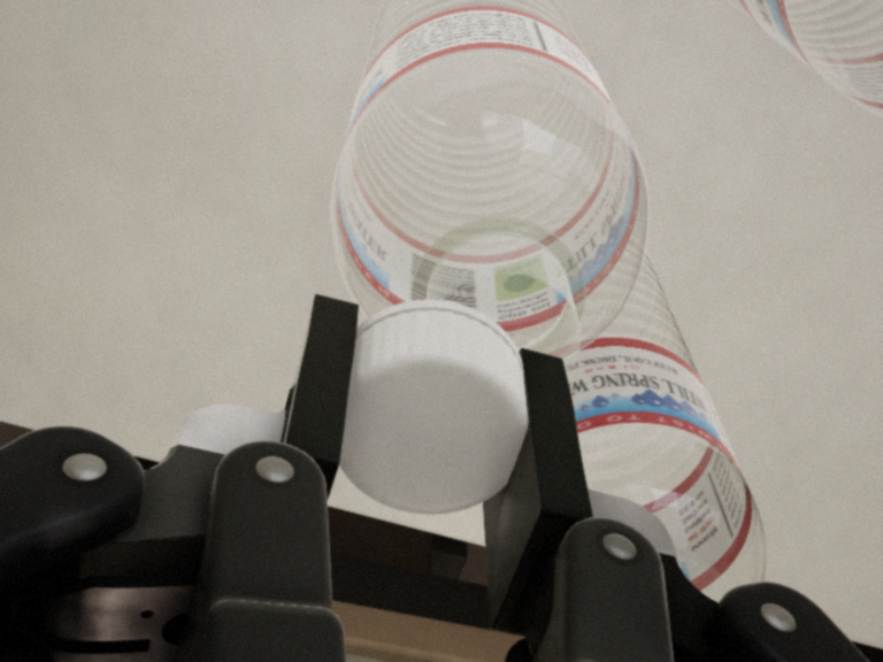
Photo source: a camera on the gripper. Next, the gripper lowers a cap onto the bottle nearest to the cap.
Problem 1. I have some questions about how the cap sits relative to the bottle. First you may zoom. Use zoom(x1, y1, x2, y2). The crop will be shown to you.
zoom(120, 30, 660, 570)
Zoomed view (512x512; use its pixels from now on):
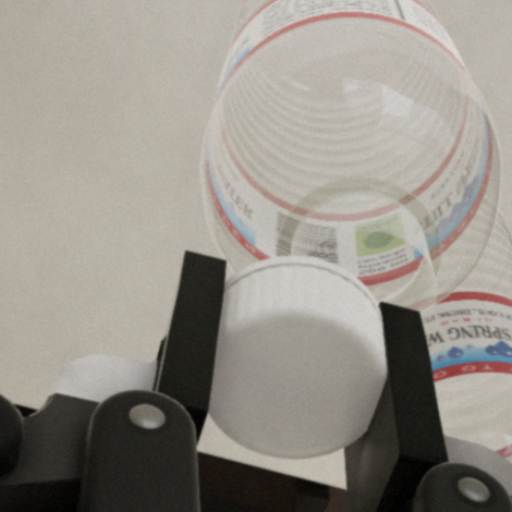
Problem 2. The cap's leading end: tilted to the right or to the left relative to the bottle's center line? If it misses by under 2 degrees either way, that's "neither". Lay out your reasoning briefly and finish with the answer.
Leading end at [294, 333]
10 mm back along its center line: [293, 370]
If it were straight, that would be at [293, 370]
The difference has a component of 0.0 px to the right
At about 6.68 px/mm, that's 0.0 / 6.68 = 0.0 mm
Its rear end leans asin(0.0 / 10) = 0° that way
=> neither
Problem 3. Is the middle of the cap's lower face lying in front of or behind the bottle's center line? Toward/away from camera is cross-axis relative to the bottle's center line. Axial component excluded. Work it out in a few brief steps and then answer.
Leading end at [294, 333], bottle at [358, 256]
Gap along the axis ≈ 23.1 mm
Pushed straight on, it lands at [296, 263]
Its miss has a component of 4.3 px away from the viewer
Scale that way ≈ 4.86 px/mm
Offset = 4.3 / 4.86 = 0.9 mm
=> behind
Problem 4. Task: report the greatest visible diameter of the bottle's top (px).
165
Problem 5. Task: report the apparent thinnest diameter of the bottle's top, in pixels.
144
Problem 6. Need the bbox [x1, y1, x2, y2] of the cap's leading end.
[205, 256, 383, 403]
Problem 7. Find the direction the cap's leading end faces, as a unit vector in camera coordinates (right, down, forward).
[0.00, -0.51, 0.86]
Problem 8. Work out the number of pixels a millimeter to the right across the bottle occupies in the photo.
5.6
